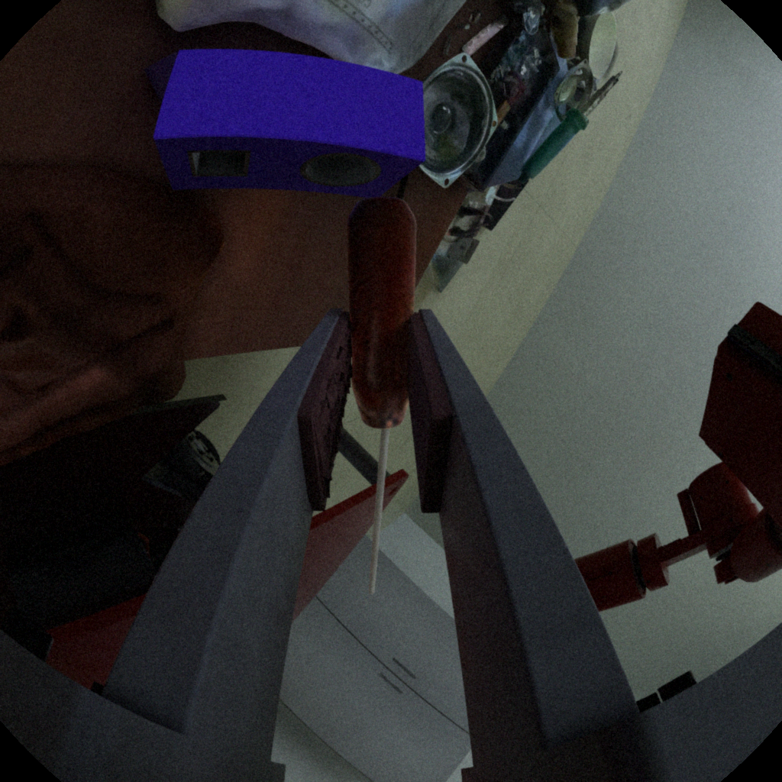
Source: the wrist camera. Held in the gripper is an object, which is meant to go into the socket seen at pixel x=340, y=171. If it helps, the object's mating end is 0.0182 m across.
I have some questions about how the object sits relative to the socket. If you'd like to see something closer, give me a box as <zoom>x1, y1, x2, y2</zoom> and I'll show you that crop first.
<zoom>190, 10, 670, 490</zoom>
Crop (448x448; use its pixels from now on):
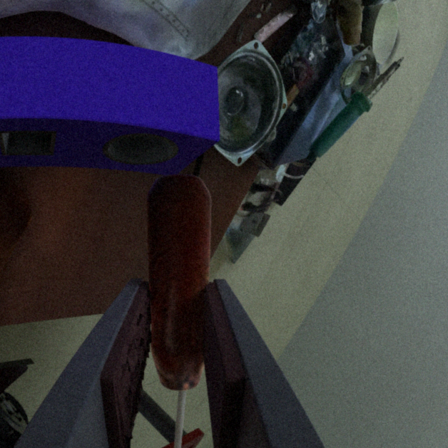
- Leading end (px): (179, 176)
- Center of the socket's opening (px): (140, 150)
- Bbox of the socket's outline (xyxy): [108, 136, 172, 162]
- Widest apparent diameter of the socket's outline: 65 px
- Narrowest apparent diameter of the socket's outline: 26 px
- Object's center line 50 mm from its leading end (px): (177, 344)
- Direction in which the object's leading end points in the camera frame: [0.02, -0.93, -0.36]
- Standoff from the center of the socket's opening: 15.6 mm
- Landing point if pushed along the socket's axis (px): (179, 130)
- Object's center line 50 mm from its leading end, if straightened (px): (178, 352)

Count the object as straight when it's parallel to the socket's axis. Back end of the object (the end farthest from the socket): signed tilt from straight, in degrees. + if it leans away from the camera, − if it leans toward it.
12°

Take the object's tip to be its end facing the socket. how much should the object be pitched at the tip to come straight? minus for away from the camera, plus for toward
-12°

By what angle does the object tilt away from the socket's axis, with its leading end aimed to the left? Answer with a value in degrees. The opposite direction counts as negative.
0

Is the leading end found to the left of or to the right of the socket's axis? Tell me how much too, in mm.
Right, 11.9 mm

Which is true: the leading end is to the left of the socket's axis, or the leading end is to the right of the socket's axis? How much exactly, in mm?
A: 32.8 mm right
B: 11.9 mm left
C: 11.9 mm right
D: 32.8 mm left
C

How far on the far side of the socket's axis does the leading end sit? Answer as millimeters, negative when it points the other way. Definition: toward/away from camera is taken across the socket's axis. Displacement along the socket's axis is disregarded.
-14.8

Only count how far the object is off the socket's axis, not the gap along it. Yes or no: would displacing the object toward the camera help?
No
